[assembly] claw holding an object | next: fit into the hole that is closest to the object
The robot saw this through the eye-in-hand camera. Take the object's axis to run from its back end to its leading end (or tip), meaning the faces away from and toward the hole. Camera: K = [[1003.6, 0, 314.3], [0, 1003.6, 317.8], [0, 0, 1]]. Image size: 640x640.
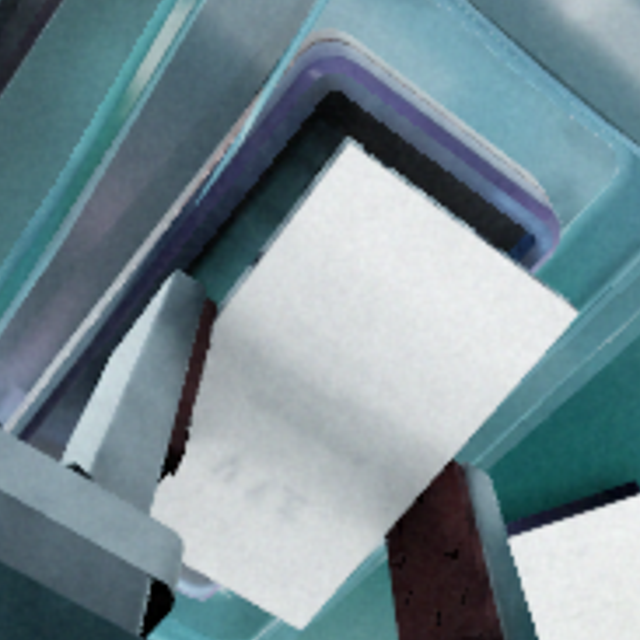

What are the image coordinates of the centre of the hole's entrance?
(306, 318)
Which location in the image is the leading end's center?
(321, 396)
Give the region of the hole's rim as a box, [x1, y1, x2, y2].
[84, 83, 542, 499]
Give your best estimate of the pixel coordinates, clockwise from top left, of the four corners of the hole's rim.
(332, 83), (542, 239), (286, 499), (84, 391)
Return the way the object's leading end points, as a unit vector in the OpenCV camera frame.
[-0.06, -0.36, 0.93]
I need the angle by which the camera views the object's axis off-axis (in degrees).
26
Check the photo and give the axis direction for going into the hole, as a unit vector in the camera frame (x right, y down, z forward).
[-0.06, -0.54, 0.84]
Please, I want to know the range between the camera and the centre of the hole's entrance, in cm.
16.9 cm
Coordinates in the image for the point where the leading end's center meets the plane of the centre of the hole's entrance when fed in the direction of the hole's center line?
(313, 318)
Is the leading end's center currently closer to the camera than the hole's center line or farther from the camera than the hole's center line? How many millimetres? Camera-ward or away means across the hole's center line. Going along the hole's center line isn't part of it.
0.2 mm farther
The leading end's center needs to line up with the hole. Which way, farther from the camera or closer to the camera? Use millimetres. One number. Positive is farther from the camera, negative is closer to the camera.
-0.2
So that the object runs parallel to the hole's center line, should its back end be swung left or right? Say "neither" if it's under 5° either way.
neither
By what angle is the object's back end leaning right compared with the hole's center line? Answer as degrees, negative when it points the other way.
1
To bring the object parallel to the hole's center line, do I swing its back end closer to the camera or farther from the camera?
Farther
